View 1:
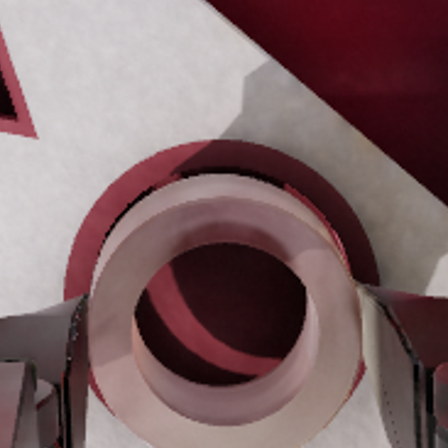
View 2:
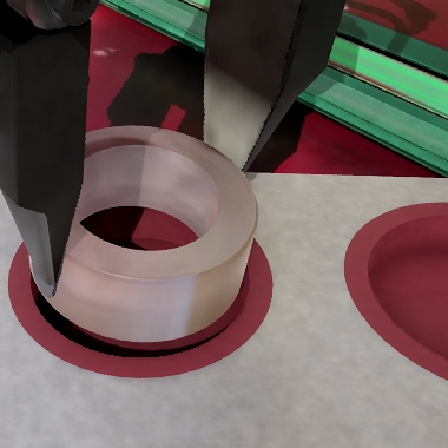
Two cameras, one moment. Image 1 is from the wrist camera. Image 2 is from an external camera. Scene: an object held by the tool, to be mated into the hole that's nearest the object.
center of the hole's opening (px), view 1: (221, 298)
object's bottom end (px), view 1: (219, 301)
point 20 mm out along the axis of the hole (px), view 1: (224, 322)
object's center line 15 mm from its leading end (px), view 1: (224, 331)
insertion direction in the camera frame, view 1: [0.05, 0.06, 1.00]
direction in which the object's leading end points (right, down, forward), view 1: [0.02, -0.06, 1.00]
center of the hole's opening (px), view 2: (138, 271)
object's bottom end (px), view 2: (135, 255)
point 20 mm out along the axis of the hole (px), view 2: (137, 192)
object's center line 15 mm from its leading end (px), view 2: (142, 200)
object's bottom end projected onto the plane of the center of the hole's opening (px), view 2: (135, 271)
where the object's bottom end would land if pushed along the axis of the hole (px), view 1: (219, 296)
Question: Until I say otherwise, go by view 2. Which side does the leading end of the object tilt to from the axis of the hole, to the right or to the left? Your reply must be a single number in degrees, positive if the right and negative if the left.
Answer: -5
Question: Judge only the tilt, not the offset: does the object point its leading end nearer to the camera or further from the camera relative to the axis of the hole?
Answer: further
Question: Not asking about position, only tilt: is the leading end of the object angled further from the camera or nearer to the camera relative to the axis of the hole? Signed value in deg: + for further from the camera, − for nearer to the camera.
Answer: 5
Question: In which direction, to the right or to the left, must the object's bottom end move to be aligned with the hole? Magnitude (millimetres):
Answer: right, 1 mm
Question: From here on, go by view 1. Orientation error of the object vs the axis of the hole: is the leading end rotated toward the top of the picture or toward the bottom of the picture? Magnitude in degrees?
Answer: up, 7°
